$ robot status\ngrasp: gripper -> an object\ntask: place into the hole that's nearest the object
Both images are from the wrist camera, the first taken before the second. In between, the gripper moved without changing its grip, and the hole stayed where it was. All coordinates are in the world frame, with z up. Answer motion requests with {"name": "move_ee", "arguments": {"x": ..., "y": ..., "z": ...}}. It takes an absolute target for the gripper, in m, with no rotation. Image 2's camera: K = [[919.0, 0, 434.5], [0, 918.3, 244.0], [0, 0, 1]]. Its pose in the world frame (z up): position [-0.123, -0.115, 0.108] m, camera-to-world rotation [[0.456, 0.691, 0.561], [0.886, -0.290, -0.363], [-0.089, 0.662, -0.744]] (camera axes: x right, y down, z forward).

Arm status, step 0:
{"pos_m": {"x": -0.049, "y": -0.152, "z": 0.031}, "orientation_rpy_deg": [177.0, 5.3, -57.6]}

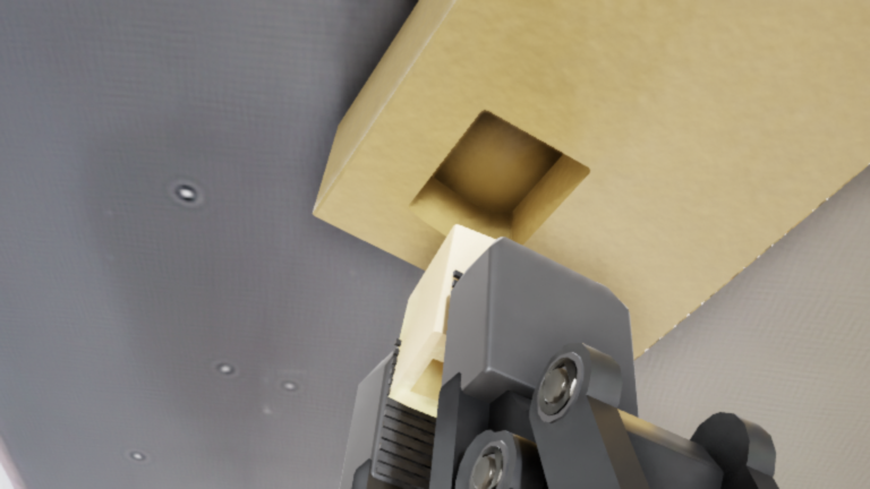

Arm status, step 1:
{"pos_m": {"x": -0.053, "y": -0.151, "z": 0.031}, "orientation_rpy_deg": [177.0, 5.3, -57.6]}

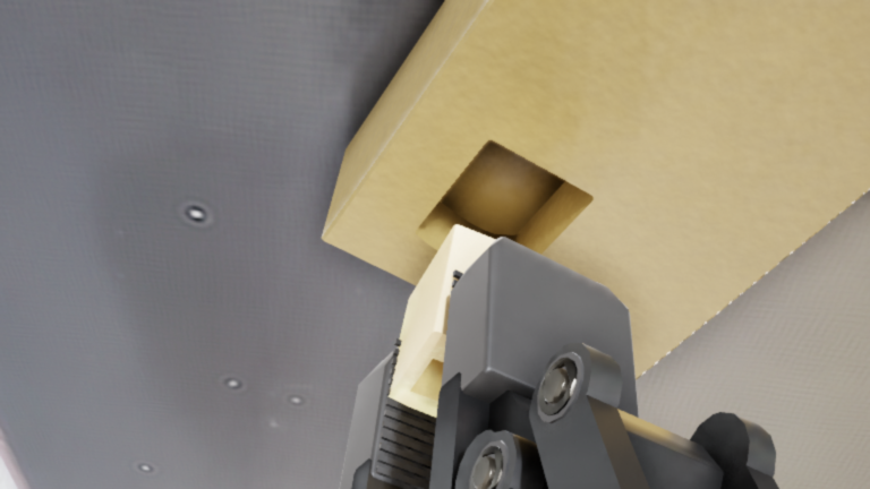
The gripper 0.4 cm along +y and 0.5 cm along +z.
{"name": "move_ee", "arguments": {"x": -0.053, "y": -0.147, "z": 0.036}}
